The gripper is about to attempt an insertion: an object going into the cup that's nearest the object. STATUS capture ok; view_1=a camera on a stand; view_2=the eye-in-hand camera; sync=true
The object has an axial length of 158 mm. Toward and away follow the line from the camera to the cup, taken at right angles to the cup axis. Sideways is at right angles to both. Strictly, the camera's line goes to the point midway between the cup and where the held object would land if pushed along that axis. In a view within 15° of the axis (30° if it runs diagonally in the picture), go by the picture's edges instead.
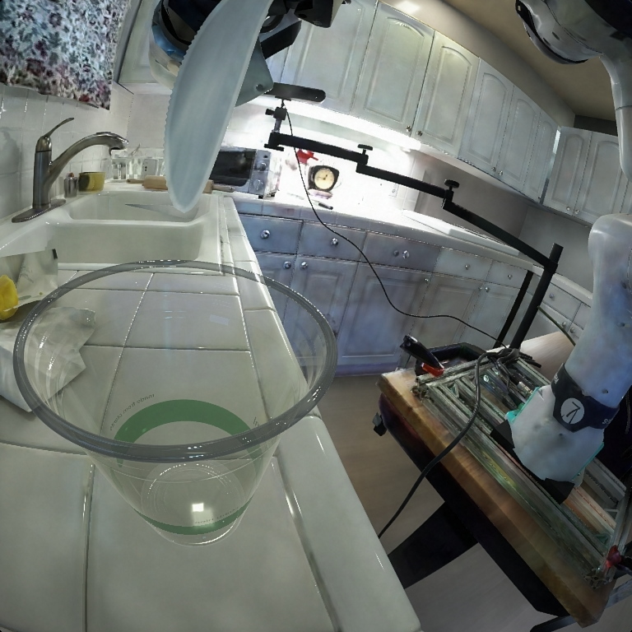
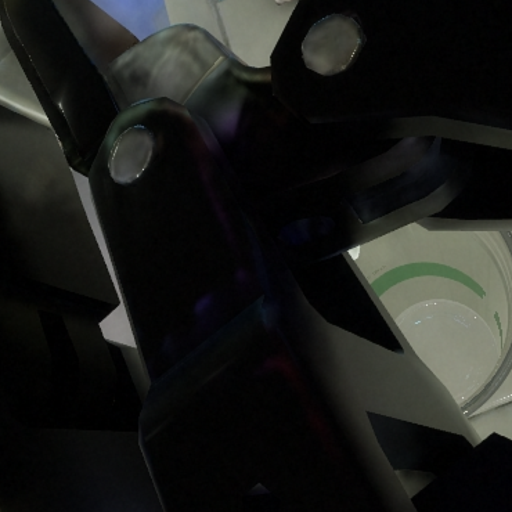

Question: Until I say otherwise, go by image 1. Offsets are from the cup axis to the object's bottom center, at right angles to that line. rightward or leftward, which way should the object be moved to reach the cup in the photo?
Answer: leftward
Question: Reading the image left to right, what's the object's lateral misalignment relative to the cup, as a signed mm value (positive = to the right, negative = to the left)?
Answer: +0.9 mm
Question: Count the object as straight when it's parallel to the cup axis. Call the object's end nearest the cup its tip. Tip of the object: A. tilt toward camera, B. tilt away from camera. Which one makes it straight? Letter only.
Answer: B
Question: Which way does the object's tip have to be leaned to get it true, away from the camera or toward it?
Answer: Away
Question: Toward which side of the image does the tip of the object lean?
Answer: Left
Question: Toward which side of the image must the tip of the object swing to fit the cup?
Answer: Right
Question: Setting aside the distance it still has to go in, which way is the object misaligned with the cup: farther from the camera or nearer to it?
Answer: Nearer
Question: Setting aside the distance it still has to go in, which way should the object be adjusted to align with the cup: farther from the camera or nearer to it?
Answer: Farther
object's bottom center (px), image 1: (181, 212)
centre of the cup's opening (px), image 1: (173, 314)
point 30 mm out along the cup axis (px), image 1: (178, 207)
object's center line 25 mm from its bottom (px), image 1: (207, 113)
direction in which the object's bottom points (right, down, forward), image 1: [-0.28, 0.90, 0.33]
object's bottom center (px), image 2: (353, 260)
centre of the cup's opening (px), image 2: (382, 291)
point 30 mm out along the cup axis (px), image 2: (357, 263)
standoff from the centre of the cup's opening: 29.2 mm
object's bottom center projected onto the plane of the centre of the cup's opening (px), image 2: (377, 287)
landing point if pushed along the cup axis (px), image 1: (177, 317)
